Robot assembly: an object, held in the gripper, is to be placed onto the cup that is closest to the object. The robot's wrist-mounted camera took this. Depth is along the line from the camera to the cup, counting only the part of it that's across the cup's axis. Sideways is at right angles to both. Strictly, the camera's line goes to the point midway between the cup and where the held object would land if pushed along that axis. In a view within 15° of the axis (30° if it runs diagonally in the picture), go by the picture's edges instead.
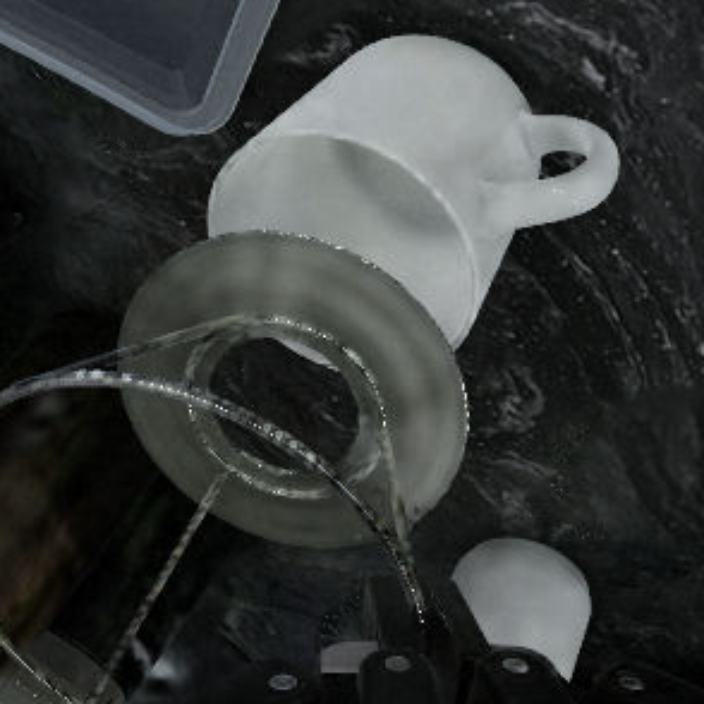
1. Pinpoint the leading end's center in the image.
(283, 405)

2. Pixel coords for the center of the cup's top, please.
(335, 264)

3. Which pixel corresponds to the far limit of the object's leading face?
(208, 510)

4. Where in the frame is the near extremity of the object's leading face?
(381, 268)

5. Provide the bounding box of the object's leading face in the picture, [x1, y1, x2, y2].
[117, 230, 468, 546]

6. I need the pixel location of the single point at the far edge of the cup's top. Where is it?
(281, 344)

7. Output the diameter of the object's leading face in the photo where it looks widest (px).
367 px

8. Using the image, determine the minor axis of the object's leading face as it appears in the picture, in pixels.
296 px

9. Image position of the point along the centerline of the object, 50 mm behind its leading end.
(214, 521)

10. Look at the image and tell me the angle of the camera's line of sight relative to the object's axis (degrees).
37°

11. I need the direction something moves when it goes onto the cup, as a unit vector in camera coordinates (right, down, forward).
[0.46, -0.73, 0.52]

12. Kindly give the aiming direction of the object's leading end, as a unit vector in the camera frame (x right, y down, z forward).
[0.33, -0.61, 0.72]

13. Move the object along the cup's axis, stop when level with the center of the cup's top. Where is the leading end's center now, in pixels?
(324, 343)

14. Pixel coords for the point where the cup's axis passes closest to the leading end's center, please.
(290, 325)

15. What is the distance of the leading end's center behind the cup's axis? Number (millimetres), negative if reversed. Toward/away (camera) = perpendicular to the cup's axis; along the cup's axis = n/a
28

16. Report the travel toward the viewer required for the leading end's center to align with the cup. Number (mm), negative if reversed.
28

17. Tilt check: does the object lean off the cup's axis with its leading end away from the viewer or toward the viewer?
Away

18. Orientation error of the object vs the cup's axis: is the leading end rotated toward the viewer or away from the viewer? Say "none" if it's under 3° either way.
Away

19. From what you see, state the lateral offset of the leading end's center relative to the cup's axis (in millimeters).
30 mm
